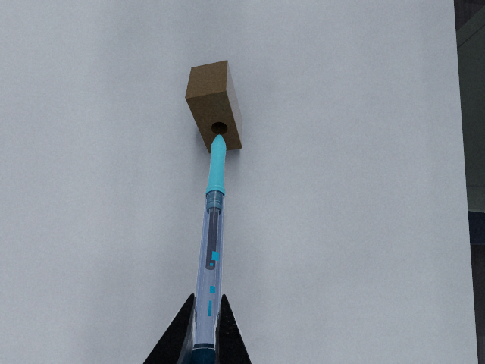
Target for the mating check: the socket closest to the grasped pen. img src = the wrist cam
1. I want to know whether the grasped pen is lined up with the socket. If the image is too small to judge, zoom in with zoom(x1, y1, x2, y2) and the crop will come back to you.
zoom(170, 90, 270, 190)
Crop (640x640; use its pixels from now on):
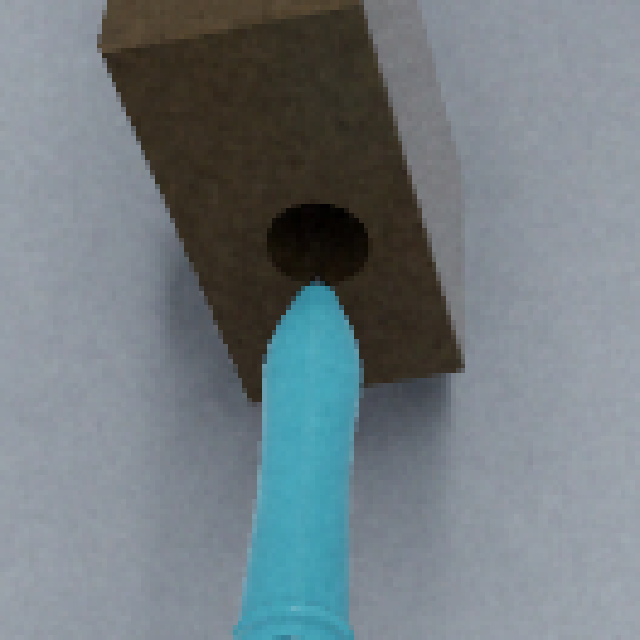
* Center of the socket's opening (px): (318, 245)
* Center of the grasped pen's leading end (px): (319, 270)
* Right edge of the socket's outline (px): (370, 249)
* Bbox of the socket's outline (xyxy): [265, 203, 370, 285]
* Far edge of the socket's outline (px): (315, 285)
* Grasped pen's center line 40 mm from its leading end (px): (299, 547)
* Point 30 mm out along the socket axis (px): (304, 449)
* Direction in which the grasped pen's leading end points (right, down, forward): [-0.02, -0.73, 0.68]
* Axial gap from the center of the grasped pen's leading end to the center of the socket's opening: 6.3 mm
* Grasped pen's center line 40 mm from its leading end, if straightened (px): (300, 568)
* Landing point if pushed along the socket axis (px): (321, 230)
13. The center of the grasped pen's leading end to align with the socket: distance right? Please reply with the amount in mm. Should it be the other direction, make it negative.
-0.3
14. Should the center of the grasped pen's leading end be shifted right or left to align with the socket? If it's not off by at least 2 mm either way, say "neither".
neither
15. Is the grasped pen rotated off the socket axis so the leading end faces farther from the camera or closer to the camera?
Farther
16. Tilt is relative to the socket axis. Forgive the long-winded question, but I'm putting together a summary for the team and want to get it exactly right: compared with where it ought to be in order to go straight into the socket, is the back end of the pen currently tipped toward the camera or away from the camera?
Toward
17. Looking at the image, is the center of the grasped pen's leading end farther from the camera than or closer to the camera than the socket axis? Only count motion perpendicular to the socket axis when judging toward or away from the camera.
Closer
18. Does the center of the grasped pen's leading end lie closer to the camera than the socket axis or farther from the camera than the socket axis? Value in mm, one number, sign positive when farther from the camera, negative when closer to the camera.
-1.9
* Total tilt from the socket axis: 4.0°
